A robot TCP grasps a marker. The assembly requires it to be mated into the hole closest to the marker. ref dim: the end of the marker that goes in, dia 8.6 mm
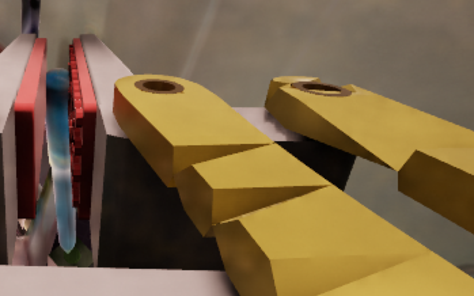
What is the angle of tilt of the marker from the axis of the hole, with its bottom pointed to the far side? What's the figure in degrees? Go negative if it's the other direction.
1

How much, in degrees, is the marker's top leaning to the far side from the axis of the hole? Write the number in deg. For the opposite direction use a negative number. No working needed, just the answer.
-1

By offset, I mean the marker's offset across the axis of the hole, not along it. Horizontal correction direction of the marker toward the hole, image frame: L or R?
R

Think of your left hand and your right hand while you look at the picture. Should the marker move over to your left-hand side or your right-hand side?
It should move over to the right-hand side.

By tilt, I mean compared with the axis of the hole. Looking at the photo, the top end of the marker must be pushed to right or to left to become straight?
right

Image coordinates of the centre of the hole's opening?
(72, 255)

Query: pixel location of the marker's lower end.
(67, 252)

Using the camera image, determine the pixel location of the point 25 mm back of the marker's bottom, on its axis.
(66, 232)

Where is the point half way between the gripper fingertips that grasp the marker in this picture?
(57, 75)

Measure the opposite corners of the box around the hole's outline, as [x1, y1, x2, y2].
[63, 246, 80, 263]

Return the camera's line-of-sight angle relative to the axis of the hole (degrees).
22 degrees

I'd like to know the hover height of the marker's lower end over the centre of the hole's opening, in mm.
5.1 mm

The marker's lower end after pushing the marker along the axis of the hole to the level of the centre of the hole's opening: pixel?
(67, 255)
